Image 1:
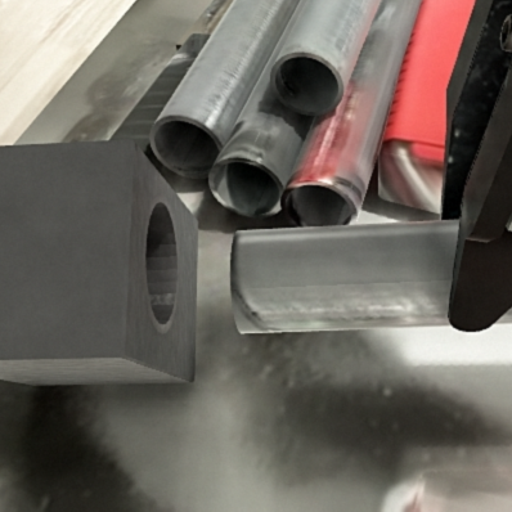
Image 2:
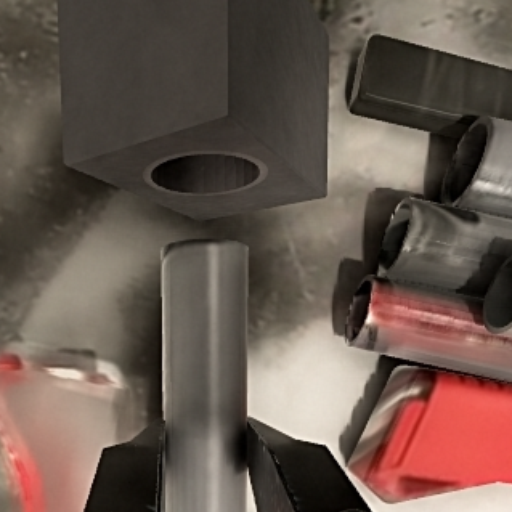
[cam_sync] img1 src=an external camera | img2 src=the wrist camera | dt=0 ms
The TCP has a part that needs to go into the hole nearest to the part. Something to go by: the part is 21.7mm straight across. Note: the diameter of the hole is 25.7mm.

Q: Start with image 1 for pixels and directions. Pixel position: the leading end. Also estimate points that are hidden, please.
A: [240, 281]
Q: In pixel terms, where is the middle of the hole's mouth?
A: [162, 263]
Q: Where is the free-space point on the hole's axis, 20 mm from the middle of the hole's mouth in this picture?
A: [256, 259]
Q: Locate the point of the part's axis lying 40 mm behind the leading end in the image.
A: [430, 273]
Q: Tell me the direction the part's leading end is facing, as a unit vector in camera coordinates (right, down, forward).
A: [-0.99, 0.05, 0.13]
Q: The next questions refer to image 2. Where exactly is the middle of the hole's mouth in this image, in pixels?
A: [205, 175]
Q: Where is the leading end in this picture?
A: [204, 249]
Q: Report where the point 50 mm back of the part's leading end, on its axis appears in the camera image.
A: [205, 445]
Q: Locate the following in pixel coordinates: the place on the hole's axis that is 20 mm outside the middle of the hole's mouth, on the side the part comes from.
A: [205, 262]
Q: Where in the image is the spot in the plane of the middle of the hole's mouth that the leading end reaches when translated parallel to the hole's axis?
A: [203, 184]
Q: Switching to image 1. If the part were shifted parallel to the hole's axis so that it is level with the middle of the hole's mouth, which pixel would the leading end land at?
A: [168, 283]
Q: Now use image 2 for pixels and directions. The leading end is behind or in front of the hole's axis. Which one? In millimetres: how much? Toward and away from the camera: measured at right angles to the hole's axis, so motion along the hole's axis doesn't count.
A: Behind, 6.2 mm
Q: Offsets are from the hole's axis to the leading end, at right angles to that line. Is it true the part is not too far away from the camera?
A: No
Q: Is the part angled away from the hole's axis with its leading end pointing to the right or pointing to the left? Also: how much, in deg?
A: 0°
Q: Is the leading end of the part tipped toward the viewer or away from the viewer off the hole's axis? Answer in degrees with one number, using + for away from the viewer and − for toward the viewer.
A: 1
